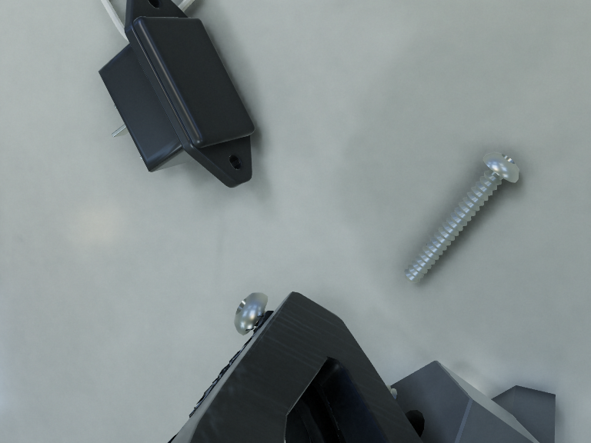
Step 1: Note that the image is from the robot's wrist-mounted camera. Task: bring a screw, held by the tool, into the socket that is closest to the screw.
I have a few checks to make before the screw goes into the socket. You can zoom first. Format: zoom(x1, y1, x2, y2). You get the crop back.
zoom(350, 323, 470, 443)
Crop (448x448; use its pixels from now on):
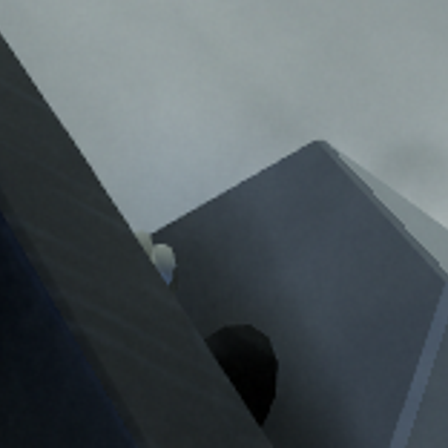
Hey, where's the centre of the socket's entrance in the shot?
[218, 398]
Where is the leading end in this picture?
[162, 292]
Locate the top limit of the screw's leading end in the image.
[183, 254]
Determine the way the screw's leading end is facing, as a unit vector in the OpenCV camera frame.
[0.80, 0.54, 0.24]
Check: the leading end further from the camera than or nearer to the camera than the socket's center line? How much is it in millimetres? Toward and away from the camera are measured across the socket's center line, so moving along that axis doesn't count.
Further, 4 mm
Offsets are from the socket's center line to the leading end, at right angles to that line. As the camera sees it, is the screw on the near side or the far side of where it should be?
the far side
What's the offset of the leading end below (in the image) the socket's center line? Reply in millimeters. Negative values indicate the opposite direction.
-3
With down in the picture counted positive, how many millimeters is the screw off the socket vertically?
-3 mm
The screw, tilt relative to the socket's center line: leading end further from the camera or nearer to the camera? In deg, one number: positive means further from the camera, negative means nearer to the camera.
-5
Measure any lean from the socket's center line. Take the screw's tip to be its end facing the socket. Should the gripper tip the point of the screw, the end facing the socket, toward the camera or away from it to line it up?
Away from it
